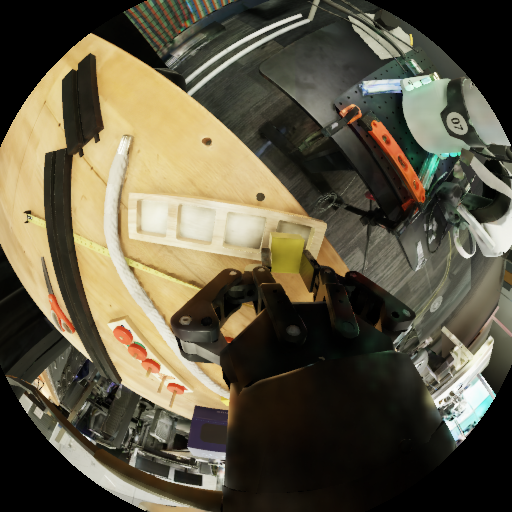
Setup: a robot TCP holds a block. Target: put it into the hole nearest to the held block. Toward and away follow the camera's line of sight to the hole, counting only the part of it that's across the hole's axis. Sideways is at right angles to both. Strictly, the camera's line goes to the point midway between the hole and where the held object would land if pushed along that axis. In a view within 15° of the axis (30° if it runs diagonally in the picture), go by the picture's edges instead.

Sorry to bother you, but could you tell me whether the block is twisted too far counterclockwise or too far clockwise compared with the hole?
Counterclockwise

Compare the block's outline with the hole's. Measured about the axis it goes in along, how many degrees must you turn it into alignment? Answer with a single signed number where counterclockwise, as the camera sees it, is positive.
-7 degrees

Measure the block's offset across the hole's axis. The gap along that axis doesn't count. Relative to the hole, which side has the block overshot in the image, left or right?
Left

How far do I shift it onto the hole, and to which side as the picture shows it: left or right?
12 mm to the right

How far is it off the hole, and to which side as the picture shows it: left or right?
12 mm to the left
